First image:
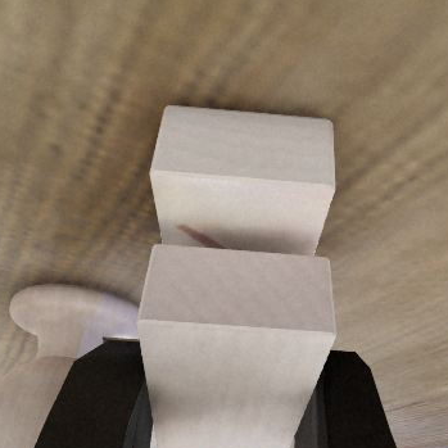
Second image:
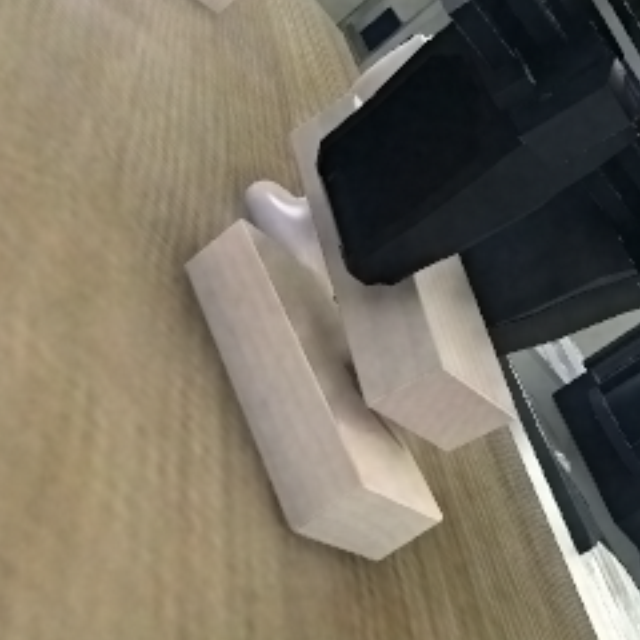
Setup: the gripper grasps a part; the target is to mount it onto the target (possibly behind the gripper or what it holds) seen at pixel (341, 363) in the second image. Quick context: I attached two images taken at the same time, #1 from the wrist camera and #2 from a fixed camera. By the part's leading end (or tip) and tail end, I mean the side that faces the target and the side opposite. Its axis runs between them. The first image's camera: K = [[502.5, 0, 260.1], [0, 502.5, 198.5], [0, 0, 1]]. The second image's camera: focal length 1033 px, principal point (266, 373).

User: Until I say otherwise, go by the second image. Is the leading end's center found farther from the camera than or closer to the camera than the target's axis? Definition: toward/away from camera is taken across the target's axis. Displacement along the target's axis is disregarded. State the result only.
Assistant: Farther

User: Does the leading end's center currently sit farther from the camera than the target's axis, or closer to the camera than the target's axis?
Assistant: Farther

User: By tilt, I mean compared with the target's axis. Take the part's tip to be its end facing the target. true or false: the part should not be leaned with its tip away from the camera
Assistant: true

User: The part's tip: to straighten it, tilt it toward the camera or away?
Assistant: Toward, by 6.0°.

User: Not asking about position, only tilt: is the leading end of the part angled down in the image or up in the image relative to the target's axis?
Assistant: Up

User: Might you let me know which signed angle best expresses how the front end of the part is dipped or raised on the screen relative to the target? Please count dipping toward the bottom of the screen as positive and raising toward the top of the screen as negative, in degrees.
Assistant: -6.9°

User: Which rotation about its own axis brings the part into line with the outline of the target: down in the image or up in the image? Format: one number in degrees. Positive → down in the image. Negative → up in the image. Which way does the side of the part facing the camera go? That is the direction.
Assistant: 0.9
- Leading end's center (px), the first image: (232, 337)
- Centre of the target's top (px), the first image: (236, 270)
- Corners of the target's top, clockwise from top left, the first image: (145, 172), (339, 189), (291, 329), (174, 320)
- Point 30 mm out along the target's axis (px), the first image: (222, 431)
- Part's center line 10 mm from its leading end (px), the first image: (229, 385)
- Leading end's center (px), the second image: (365, 289)
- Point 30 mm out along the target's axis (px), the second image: (477, 264)
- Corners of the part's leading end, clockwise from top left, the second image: (286, 132), (365, 201), (447, 453), (364, 406)
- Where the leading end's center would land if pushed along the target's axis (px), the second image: (321, 322)
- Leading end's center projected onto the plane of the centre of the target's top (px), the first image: (236, 291)

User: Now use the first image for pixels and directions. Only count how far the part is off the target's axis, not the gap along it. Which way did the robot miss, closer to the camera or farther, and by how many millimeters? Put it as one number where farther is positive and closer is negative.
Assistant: +9.8 mm

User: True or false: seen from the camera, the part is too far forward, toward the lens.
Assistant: False
